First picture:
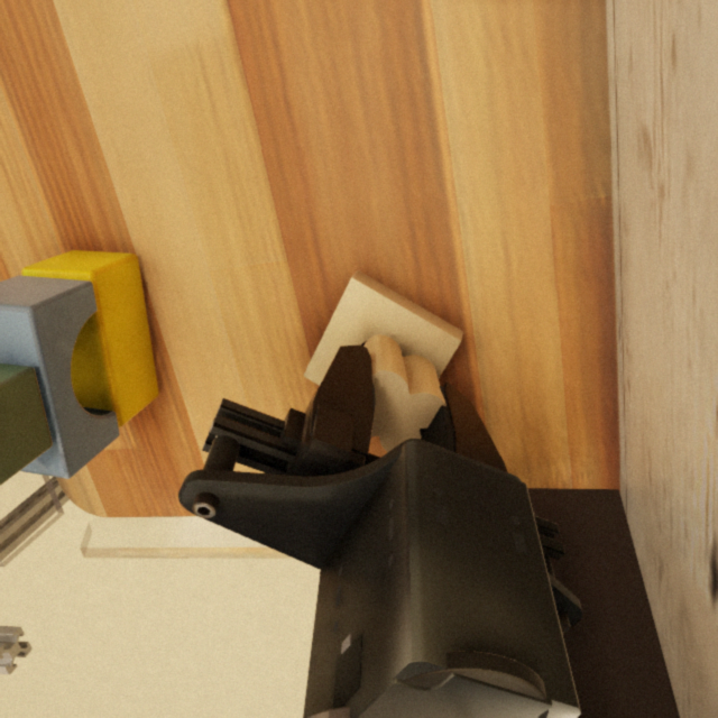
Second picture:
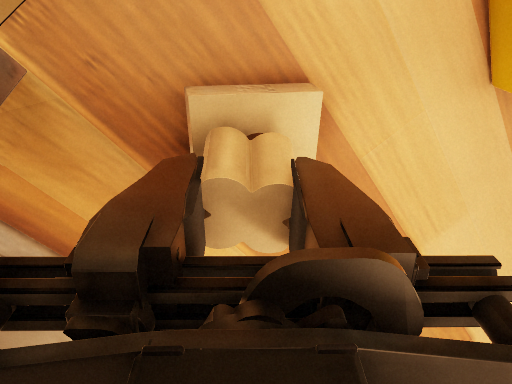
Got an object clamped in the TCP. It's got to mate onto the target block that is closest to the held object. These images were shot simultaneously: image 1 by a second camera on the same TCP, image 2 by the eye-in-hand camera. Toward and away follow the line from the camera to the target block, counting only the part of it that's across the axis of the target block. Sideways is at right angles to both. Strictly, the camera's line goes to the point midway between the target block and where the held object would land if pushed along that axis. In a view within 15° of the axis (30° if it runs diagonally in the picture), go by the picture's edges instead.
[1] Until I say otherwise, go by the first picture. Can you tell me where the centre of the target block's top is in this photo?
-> [378, 360]
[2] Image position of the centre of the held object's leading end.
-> [388, 375]
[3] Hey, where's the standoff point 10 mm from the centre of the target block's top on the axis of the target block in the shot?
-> [372, 372]
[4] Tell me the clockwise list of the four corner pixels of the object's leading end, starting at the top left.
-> [375, 328], [441, 366], [400, 419], [335, 384]
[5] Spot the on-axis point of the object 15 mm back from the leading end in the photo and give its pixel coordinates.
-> [391, 397]
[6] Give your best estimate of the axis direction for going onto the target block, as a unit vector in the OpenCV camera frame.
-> [0.23, -0.39, 0.89]
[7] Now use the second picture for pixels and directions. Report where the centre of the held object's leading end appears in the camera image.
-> [246, 163]
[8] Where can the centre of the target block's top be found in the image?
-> [257, 156]
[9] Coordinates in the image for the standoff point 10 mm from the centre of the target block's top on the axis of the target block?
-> [266, 170]
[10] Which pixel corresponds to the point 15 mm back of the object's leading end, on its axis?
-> [246, 192]
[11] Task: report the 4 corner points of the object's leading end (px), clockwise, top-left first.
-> [206, 123], [295, 134], [280, 198], [201, 190]
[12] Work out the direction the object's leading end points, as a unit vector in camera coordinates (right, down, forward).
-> [-0.03, -0.61, 0.79]
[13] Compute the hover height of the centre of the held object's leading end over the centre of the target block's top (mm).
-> 5 mm
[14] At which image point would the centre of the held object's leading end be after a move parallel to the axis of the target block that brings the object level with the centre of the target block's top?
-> [242, 156]
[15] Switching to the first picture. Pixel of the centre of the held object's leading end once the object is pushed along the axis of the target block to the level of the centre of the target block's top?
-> [391, 369]
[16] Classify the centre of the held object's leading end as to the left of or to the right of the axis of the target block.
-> Right
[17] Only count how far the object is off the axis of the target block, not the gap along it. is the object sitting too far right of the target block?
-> yes
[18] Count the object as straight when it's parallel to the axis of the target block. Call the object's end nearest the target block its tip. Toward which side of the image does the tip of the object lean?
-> Left
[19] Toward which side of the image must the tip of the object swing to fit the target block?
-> Right
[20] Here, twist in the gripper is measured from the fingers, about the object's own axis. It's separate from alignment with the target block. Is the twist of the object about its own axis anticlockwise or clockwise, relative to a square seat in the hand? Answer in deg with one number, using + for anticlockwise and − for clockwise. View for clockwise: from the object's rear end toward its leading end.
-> -7
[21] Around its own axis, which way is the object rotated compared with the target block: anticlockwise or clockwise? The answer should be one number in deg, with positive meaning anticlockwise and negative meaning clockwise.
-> -7
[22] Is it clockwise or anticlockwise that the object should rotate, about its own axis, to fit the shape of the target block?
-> Anticlockwise
